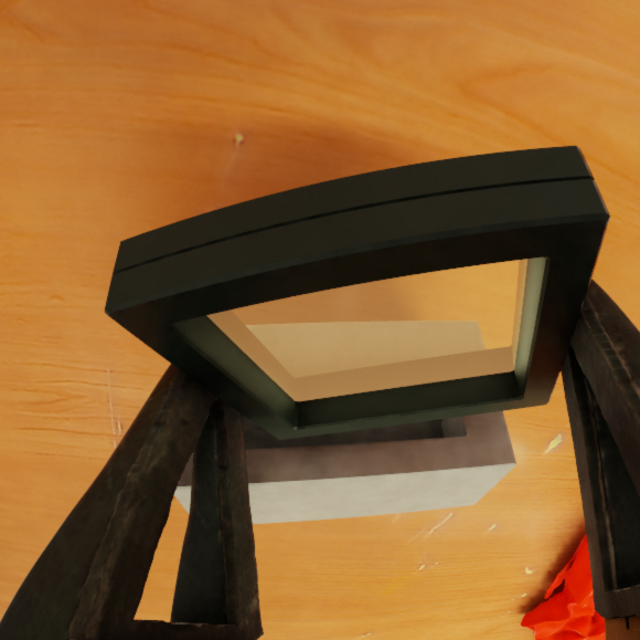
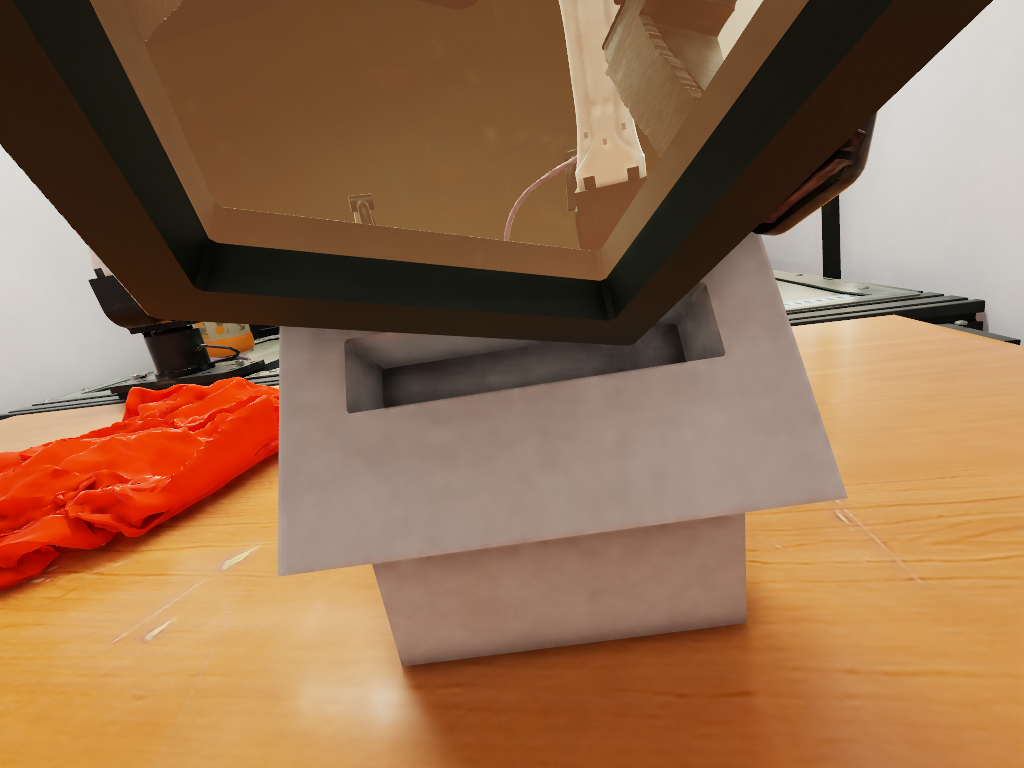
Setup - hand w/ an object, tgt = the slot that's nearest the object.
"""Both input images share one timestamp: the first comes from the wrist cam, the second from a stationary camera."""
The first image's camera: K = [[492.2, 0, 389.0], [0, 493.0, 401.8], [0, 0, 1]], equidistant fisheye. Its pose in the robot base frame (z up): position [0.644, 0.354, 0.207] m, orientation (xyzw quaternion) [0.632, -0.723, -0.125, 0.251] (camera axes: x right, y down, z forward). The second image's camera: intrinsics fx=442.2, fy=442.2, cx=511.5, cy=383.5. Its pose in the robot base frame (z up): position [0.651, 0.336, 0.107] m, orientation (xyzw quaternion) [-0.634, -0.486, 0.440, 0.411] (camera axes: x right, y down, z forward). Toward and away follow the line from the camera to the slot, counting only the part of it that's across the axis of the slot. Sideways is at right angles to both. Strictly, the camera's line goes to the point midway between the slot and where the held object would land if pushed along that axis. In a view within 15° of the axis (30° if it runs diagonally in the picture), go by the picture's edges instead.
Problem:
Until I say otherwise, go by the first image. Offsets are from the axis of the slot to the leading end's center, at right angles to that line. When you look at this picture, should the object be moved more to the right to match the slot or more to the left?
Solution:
left
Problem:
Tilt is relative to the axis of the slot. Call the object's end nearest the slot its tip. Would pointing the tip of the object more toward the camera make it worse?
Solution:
No
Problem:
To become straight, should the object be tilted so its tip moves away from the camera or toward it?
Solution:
It should be tilted so its tip moves toward the camera.
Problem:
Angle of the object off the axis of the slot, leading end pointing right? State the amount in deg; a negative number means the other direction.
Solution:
17
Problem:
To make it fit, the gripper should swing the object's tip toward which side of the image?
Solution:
Left
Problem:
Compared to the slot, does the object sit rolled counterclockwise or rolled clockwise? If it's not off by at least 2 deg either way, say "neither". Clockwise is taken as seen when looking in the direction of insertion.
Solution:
clockwise
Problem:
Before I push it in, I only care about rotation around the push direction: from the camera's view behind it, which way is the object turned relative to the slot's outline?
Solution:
Clockwise
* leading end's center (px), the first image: (407, 398)
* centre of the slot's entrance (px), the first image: (342, 419)
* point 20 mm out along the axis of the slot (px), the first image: (349, 383)
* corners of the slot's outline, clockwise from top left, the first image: (217, 401), (457, 390), (467, 436), (216, 451)
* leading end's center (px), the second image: (425, 297)
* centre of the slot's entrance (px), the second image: (527, 347)
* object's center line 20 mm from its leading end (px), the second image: (440, 199)
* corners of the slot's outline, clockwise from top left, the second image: (344, 339), (705, 281), (726, 355), (346, 413)
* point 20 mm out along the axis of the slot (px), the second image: (520, 301)
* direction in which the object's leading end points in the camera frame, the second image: [-0.26, 0.40, 0.88]
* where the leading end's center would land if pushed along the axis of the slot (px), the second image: (450, 339)
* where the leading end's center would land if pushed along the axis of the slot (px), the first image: (394, 429)
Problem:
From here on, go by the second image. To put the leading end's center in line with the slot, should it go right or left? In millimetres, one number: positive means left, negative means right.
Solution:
-13.2
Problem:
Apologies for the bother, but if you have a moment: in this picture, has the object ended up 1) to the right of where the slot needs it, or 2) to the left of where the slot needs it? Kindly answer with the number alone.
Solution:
2
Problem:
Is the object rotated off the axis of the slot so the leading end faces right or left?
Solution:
left
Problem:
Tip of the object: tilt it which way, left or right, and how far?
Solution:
22° to the right
